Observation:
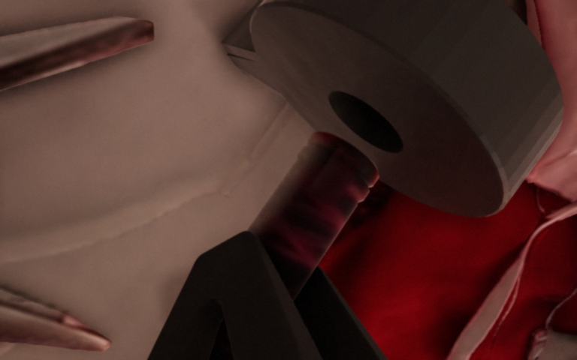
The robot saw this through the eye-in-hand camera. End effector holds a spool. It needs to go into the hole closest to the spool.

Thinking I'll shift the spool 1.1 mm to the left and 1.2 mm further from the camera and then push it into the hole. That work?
Not yet. Swing the spool's back end 5 degrees to the left, pivoting on its leading end. Then make that move, and push it straight in.
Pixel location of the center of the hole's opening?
(364, 122)
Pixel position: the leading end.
(347, 152)
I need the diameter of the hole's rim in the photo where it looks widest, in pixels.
92 px
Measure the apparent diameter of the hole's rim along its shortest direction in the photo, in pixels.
31 px
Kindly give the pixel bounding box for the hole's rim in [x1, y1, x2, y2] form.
[328, 91, 403, 153]
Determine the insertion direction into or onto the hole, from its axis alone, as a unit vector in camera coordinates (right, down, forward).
[0.63, -0.76, 0.14]
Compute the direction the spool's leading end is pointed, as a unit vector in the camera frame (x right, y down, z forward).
[0.57, -0.81, 0.14]
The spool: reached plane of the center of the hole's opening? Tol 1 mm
No
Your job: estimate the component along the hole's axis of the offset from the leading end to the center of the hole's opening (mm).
8.2 mm
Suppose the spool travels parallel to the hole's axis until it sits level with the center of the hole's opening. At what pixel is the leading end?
(369, 124)
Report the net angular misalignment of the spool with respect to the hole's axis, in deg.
5 degrees
